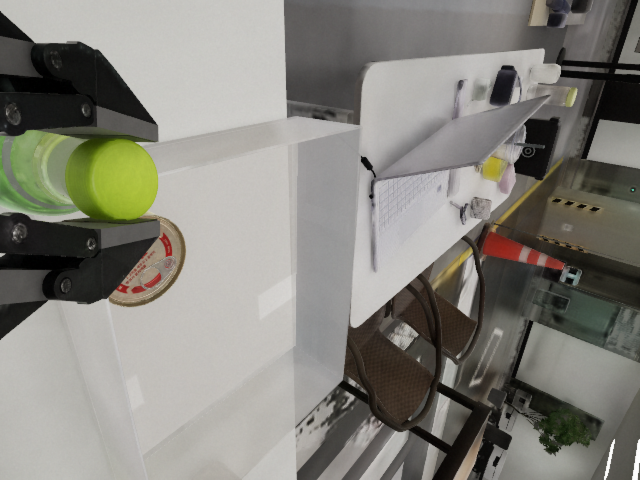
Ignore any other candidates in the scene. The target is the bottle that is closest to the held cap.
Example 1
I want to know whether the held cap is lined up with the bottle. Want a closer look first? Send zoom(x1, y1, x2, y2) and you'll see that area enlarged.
zoom(40, 120, 190, 270)
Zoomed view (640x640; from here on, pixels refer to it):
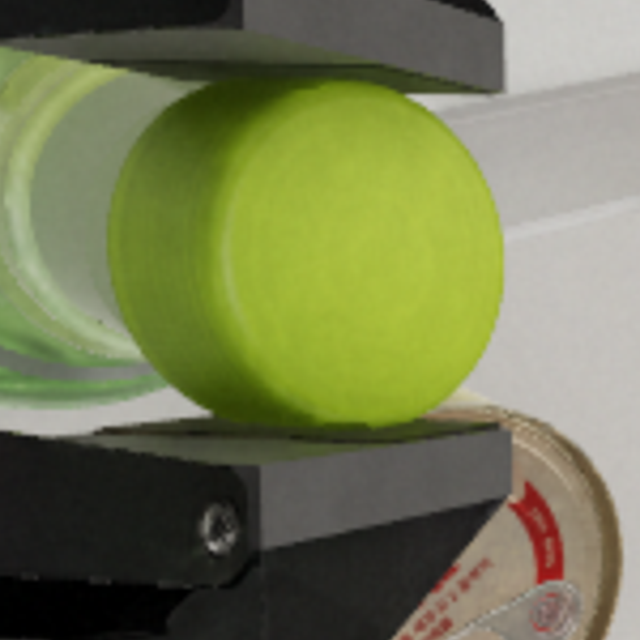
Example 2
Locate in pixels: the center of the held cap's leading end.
(277, 255)
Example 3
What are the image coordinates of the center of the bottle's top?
(242, 232)
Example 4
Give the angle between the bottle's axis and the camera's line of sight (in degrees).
27°
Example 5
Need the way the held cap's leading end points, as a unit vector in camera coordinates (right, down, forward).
[-0.90, -0.08, 0.43]
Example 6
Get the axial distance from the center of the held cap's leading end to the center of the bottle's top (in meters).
0.0065 m
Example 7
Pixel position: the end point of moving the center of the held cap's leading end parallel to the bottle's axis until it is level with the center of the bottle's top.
(241, 238)
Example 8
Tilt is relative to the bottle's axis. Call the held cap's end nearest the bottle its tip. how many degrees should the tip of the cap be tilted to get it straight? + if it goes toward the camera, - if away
-6°
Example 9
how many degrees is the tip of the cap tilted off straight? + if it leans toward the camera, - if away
+6°
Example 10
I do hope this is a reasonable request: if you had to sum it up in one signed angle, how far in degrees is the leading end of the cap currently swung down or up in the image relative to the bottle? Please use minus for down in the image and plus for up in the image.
-15°
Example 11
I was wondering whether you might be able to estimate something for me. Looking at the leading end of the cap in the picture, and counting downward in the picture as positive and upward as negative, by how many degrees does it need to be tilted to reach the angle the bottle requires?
-15°
